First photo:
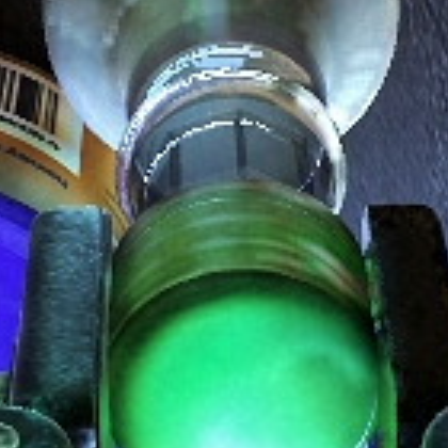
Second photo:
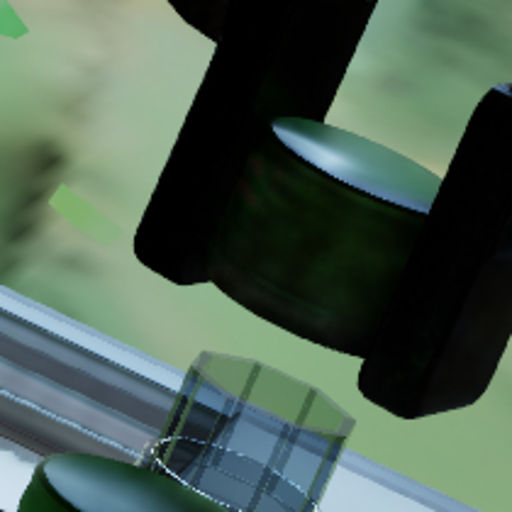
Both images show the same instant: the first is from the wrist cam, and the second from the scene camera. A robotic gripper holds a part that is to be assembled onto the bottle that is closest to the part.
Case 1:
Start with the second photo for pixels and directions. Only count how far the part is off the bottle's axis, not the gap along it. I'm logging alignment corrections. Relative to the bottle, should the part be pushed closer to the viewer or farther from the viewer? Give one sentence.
It should be pushed farther from the viewer.

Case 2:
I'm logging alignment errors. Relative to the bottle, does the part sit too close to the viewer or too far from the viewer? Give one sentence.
It sits too close to the viewer.

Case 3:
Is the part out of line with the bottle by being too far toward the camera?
Yes
